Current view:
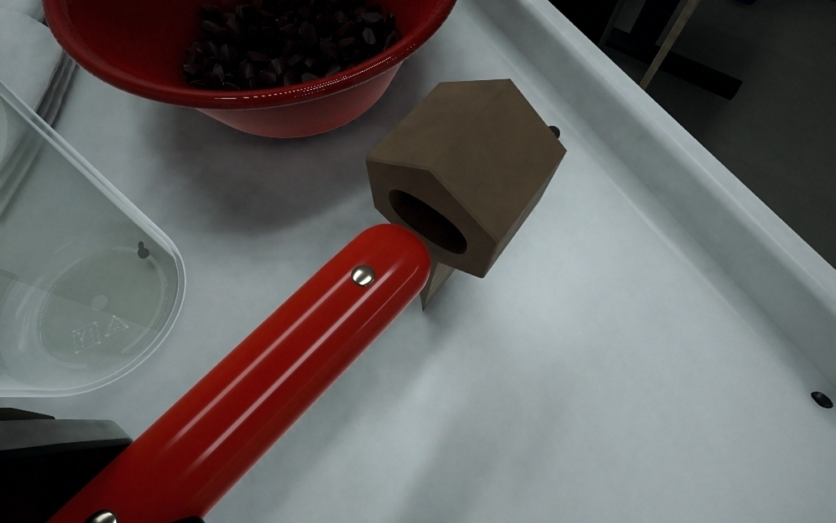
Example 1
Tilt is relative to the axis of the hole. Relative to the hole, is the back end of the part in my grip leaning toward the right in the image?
No
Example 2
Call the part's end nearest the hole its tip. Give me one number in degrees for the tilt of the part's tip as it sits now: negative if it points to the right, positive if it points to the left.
-5°
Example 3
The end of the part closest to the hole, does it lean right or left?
It leans right.
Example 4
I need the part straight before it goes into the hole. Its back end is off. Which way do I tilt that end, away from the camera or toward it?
Away from the camera.
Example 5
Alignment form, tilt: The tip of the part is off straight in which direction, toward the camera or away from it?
The tip is off straight by 9° away from the camera.
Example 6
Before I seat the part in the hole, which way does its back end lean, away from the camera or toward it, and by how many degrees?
Toward the camera, by 9 degrees.
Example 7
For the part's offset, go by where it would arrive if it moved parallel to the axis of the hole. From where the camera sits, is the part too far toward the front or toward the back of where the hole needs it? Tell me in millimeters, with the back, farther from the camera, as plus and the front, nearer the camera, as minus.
+1.7 mm
